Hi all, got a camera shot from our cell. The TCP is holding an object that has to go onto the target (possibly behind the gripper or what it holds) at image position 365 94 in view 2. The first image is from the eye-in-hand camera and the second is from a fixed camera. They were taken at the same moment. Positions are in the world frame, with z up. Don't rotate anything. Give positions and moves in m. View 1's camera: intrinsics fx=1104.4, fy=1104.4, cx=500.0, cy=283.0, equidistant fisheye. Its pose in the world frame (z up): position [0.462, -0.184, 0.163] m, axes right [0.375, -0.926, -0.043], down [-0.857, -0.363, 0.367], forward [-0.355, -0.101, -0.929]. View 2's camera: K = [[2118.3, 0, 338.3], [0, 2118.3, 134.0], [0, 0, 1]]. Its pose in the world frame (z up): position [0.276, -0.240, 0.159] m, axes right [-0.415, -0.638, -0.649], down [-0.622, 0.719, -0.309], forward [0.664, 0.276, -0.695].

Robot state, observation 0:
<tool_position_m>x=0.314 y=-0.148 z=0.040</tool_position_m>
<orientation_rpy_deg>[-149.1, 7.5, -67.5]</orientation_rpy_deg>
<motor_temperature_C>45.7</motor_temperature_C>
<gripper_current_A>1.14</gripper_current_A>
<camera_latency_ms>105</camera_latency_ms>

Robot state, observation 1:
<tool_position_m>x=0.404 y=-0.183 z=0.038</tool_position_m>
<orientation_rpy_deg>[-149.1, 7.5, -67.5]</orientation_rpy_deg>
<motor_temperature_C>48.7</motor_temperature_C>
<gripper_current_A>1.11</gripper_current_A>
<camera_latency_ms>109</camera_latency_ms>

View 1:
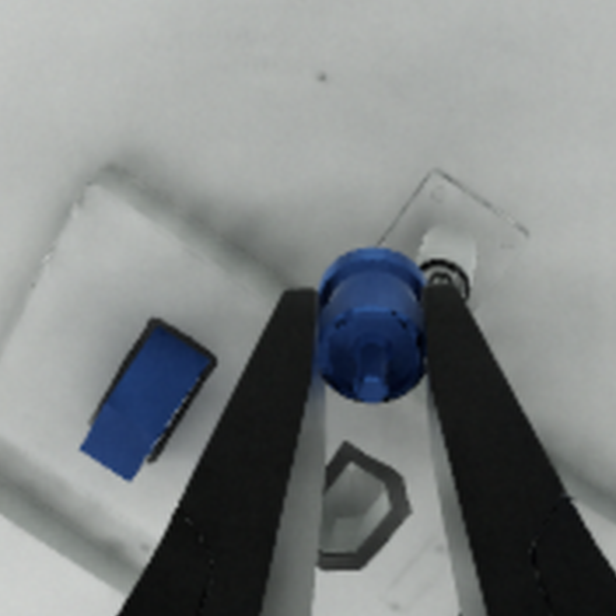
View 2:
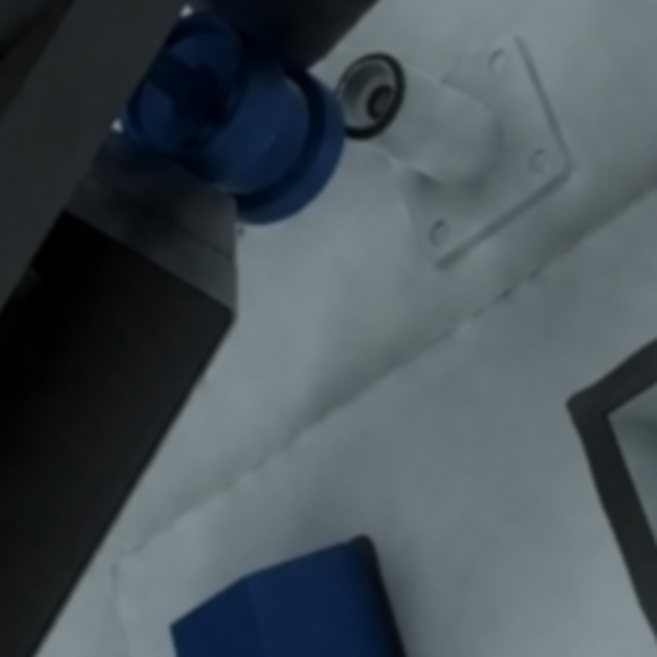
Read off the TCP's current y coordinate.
-0.183 m

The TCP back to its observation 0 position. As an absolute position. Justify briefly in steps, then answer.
Now at x=0.404 y=-0.183 z=0.038
Move by x=-0.090 y=0.035 z=0.002
x: 0.404 - 0.090 = 0.314
y: -0.183 + 0.035 = -0.148
z: 0.038 + 0.002 = 0.040
Answer: x=0.314 y=-0.148 z=0.040
